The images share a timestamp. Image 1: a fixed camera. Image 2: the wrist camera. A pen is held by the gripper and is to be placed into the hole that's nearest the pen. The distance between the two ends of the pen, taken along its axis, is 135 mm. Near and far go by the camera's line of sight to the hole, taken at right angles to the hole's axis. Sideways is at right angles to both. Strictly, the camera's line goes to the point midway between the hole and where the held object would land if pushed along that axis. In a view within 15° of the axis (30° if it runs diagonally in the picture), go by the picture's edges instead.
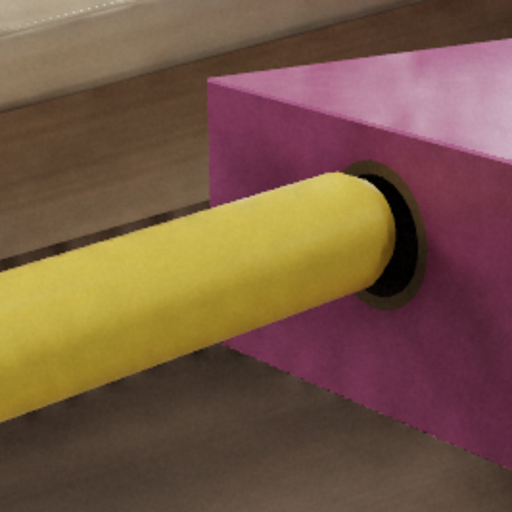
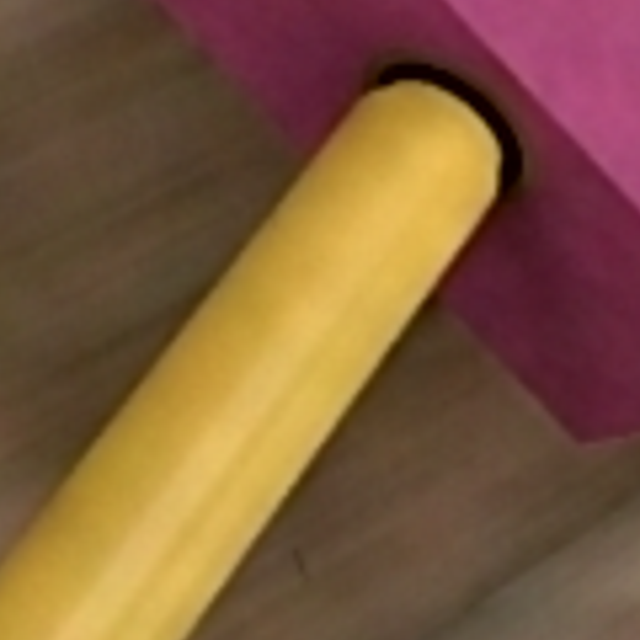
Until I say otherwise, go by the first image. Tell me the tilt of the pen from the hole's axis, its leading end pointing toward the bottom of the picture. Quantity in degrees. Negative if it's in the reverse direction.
-5
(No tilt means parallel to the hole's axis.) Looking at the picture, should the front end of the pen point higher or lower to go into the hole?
lower
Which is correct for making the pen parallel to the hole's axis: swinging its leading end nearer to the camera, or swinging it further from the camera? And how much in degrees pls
1° nearer
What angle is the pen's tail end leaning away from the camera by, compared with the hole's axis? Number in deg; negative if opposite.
-1
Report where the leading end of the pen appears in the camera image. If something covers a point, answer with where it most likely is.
x=363, y=224
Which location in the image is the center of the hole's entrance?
x=376, y=236
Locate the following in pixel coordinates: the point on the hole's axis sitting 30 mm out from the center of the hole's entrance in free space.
x=172, y=279
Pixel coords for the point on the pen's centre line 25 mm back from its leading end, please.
x=203, y=278
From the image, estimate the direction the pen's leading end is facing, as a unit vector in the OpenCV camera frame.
[0.71, -0.33, 0.63]
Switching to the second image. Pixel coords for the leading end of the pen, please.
x=444, y=125
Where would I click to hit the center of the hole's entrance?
x=448, y=127
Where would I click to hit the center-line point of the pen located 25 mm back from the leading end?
x=286, y=342
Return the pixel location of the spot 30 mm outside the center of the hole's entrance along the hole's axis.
x=259, y=372
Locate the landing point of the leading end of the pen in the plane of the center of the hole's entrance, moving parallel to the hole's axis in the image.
x=451, y=116
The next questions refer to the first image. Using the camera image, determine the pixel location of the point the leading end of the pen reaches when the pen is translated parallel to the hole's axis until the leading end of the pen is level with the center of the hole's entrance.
x=371, y=222
